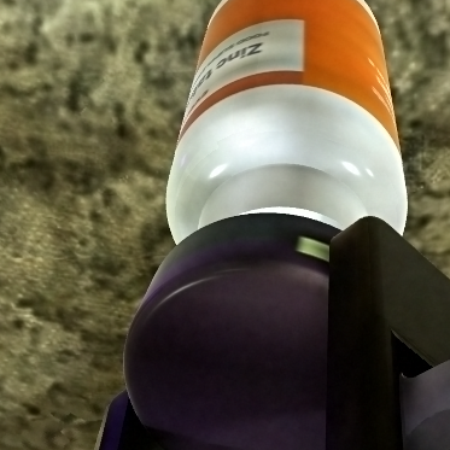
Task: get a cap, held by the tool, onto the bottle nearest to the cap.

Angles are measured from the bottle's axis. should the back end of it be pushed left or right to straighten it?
right
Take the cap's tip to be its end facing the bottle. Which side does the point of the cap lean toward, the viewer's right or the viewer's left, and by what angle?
The viewer's right, 7°
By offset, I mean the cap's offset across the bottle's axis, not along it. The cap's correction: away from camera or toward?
Away from the camera.
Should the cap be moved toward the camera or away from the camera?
away from the camera
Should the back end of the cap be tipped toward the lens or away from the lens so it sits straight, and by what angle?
Away from the lens, 7°
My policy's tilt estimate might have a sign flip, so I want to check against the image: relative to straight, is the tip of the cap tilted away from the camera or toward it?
The tip is tilted away from the camera.
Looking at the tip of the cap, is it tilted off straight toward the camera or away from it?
Away
